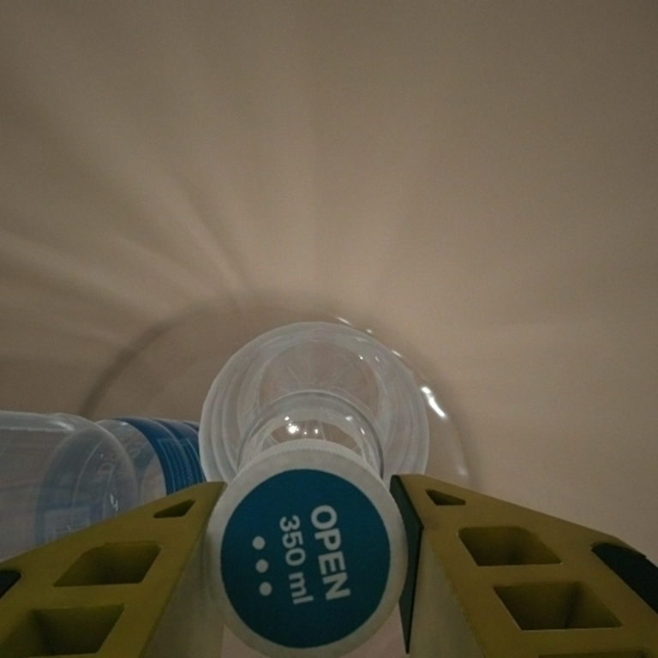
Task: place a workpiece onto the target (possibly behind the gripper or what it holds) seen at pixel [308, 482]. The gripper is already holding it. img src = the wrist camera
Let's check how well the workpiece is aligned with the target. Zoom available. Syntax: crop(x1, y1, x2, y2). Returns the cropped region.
crop(100, 268, 490, 658)
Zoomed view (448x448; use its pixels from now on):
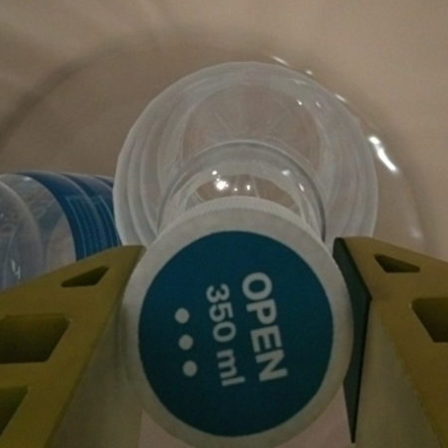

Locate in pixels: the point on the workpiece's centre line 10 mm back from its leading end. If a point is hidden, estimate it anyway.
[237, 319]

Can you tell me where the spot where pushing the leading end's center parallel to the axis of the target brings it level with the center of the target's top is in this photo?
[239, 292]

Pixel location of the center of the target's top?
[239, 246]

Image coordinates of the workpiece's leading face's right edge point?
[339, 310]

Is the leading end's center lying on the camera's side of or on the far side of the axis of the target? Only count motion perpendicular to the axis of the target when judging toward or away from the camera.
Far side

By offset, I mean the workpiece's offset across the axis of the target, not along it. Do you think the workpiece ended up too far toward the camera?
No

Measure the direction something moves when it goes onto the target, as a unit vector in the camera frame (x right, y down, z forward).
[-0.01, 0.04, 1.00]

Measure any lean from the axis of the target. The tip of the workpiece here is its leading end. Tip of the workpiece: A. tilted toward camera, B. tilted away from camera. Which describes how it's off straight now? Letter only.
B

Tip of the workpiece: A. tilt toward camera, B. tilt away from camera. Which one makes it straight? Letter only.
A

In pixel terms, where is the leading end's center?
[238, 299]

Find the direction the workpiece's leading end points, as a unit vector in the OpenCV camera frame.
[-0.03, 0.13, 0.99]
